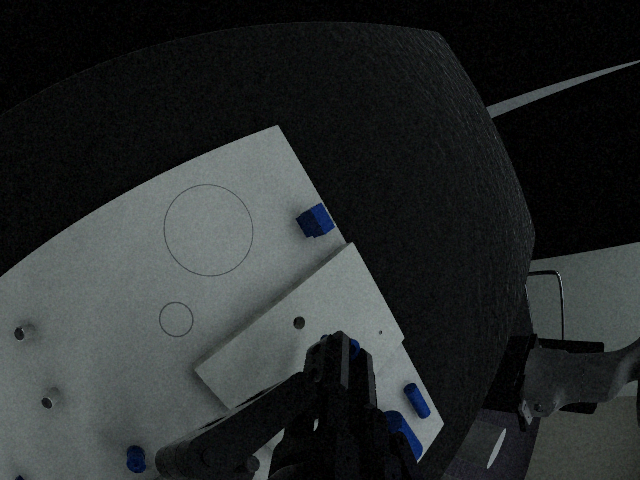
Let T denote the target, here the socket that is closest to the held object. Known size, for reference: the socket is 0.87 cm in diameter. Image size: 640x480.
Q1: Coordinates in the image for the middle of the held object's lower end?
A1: [324, 340]

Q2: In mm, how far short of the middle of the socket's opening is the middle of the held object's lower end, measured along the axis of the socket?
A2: 24.8 mm

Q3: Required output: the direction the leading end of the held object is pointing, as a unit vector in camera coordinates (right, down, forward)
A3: [-0.52, 0.08, 0.85]

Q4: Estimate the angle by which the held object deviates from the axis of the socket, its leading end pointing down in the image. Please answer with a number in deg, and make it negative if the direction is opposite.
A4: -5

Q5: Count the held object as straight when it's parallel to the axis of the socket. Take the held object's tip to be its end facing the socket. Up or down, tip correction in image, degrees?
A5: Down 5°

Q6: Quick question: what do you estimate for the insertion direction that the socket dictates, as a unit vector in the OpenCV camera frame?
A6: [-0.55, 0.16, 0.82]

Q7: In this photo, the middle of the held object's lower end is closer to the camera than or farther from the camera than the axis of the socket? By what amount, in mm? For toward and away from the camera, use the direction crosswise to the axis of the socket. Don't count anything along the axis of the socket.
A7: farther, 5.9 mm

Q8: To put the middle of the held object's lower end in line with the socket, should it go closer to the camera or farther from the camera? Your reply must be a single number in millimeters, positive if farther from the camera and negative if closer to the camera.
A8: -5.9

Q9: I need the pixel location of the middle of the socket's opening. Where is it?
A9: [299, 322]

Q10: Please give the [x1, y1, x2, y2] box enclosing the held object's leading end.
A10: [319, 334, 330, 346]

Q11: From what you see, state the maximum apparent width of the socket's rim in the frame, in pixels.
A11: 13 px

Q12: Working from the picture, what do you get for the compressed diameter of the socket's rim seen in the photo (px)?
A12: 11 px

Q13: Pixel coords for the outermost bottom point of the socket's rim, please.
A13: [298, 329]

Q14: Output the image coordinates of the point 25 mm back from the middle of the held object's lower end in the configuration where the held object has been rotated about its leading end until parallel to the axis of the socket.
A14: [351, 345]

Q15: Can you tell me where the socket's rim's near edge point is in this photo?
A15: [293, 321]

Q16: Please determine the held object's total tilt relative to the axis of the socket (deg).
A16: 5°
